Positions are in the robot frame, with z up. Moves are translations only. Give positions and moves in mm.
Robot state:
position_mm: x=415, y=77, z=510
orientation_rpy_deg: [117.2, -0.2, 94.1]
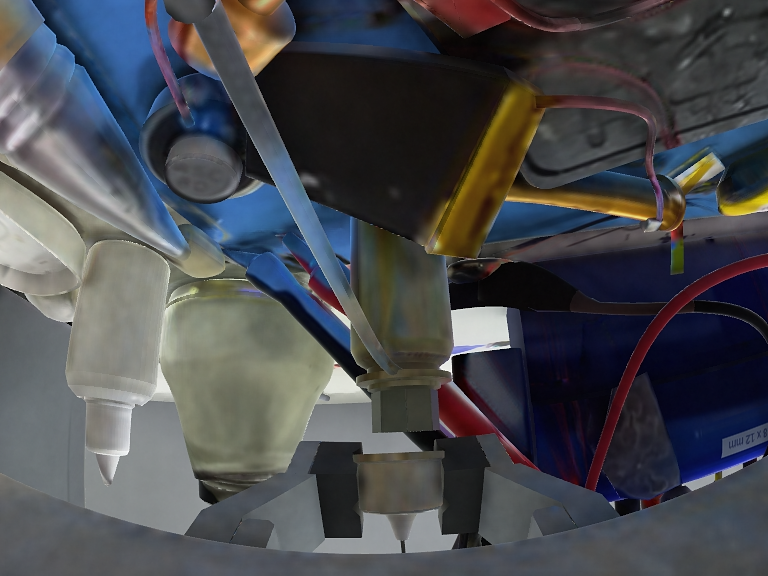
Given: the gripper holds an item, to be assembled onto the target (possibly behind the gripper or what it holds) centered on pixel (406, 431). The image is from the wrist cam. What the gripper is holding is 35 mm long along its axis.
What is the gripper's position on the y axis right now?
77 mm
